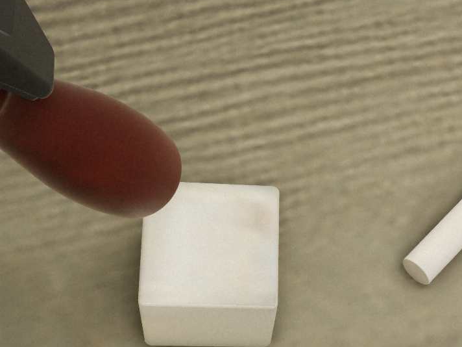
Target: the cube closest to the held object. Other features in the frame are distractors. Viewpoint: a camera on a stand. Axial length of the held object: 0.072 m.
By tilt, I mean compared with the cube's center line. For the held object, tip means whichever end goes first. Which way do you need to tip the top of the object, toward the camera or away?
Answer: away
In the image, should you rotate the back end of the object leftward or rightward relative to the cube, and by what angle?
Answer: Rightward, 22.4°
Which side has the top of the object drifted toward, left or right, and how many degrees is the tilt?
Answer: Left, 22.4°
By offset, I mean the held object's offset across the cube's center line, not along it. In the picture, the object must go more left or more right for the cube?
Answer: More right
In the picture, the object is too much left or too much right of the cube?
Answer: Too much left
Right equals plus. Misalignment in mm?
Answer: -13 mm
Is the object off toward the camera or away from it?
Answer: toward
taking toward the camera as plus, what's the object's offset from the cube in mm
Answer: +1 mm
